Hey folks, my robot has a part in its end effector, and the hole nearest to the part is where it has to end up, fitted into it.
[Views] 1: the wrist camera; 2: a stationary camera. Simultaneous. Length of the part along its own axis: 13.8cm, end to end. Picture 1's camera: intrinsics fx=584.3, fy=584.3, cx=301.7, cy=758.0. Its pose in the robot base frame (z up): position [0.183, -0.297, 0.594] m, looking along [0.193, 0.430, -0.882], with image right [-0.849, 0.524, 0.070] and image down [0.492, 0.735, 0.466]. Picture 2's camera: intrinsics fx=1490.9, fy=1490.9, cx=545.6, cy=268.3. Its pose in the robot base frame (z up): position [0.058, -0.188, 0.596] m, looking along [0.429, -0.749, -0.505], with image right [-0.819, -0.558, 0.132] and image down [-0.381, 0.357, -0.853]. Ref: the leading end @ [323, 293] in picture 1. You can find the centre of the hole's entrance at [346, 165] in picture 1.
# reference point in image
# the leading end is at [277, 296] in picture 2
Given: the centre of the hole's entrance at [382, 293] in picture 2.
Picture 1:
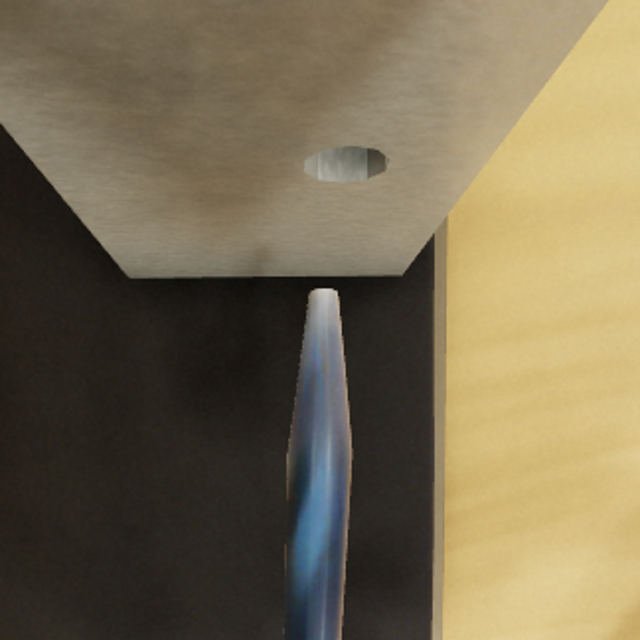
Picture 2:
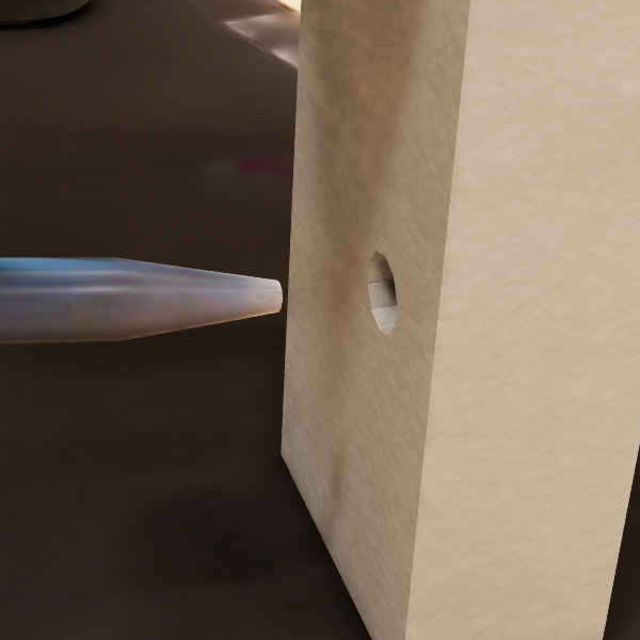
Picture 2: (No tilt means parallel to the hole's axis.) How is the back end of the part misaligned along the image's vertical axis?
Tilted up

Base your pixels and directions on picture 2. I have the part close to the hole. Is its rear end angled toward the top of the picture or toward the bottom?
Top

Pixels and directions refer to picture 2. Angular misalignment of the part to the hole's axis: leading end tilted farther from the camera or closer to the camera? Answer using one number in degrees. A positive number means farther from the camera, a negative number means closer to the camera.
2

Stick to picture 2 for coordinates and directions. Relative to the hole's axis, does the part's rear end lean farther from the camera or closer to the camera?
Closer

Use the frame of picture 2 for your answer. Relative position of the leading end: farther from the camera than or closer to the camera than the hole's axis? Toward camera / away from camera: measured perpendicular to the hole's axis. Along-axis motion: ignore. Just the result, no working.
Farther
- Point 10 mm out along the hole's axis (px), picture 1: [344, 266]
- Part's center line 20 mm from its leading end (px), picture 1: [321, 456]
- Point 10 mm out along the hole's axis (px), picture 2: [306, 302]
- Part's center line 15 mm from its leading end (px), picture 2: [157, 299]
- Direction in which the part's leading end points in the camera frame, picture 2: [0.89, -0.02, 0.45]
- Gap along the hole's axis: 12.8 mm
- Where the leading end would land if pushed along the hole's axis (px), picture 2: [374, 284]
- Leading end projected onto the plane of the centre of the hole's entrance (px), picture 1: [323, 166]

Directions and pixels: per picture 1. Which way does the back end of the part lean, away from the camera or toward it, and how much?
Toward the camera, 6 degrees.

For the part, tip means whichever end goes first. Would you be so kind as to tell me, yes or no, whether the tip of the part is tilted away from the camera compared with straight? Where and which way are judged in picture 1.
Yes
